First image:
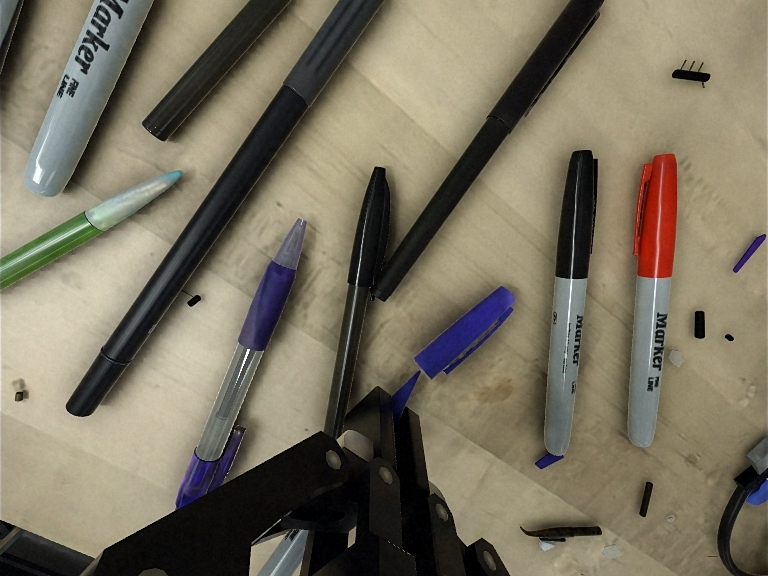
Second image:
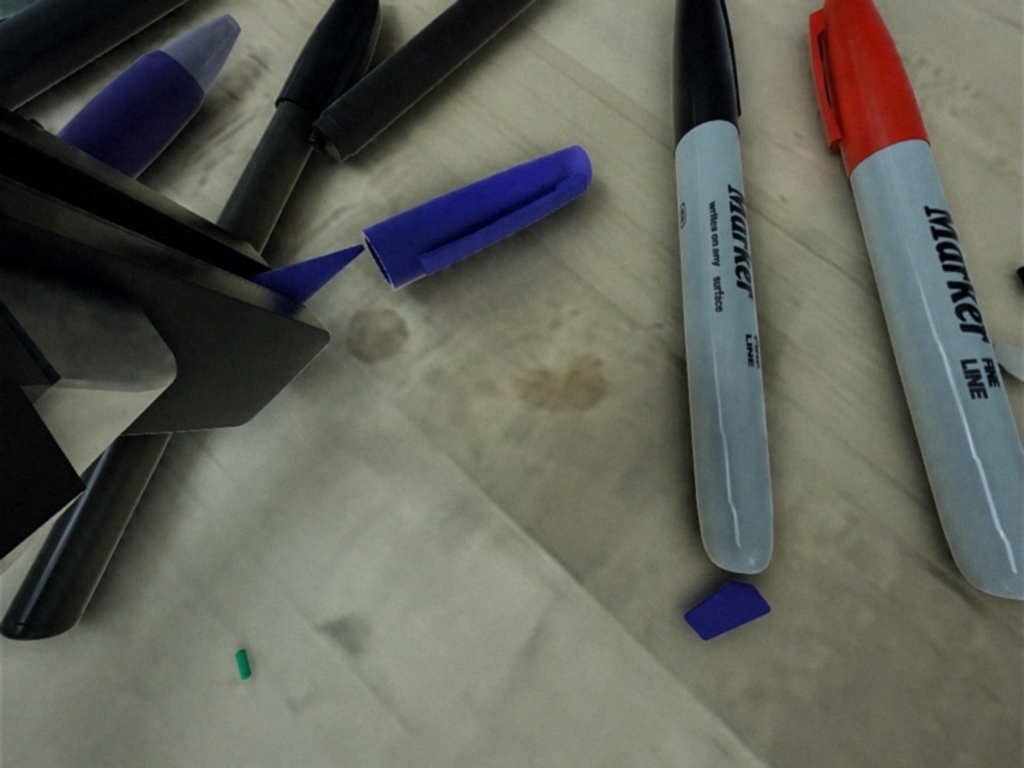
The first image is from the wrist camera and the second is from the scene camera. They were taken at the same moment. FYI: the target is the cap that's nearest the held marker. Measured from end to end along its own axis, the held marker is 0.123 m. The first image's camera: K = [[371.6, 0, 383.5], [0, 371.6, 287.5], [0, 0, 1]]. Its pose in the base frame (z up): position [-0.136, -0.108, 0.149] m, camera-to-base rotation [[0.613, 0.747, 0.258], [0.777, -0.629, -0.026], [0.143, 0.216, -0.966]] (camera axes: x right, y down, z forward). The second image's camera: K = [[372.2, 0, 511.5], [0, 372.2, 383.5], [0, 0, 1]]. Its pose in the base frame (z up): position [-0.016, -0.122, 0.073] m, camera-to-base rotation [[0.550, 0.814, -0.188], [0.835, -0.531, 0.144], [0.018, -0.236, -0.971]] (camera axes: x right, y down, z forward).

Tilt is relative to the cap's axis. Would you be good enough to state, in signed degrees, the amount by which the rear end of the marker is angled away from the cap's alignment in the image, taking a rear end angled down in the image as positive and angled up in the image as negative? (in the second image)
+4°

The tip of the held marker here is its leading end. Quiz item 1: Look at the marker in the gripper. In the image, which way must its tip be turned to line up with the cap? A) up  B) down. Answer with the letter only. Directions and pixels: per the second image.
B

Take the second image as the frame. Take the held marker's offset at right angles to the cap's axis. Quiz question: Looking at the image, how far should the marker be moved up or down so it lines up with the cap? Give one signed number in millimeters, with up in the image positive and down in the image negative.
-3 mm

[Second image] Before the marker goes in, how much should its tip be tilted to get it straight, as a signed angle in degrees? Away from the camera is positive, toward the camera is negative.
-12°

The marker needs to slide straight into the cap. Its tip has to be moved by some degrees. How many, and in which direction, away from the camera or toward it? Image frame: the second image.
12 degrees, toward the camera.
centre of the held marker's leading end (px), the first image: [420, 370]
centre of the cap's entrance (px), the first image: [422, 369]
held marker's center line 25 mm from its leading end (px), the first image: [383, 422]
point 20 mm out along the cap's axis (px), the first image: [385, 401]
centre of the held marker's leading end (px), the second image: [363, 246]
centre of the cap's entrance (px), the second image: [378, 261]
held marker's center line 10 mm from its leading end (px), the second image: [313, 274]
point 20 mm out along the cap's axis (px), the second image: [273, 310]
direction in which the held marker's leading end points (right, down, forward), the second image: [0.69, -0.61, 0.38]
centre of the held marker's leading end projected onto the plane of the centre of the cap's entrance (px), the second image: [369, 244]
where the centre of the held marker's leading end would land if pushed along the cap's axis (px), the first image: [422, 368]
